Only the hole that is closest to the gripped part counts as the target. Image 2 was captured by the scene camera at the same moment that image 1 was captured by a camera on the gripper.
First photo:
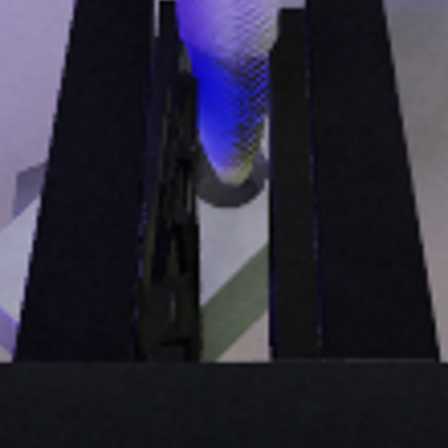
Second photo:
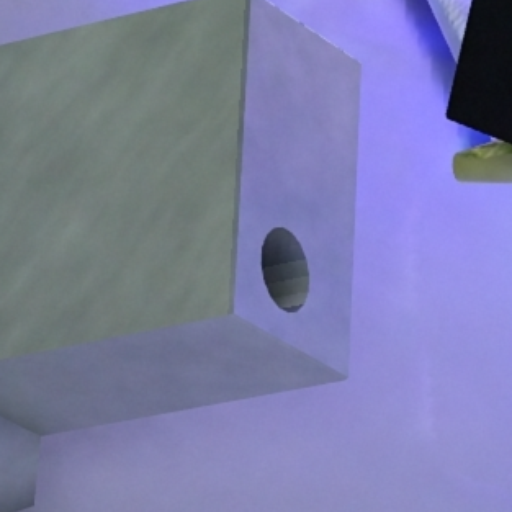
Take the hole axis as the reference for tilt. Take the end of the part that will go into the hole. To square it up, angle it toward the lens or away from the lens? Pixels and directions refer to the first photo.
Away from the lens
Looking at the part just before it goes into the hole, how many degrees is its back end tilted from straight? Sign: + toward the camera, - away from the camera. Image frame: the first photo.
-4°
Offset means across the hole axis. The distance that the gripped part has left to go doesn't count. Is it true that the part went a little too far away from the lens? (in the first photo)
No
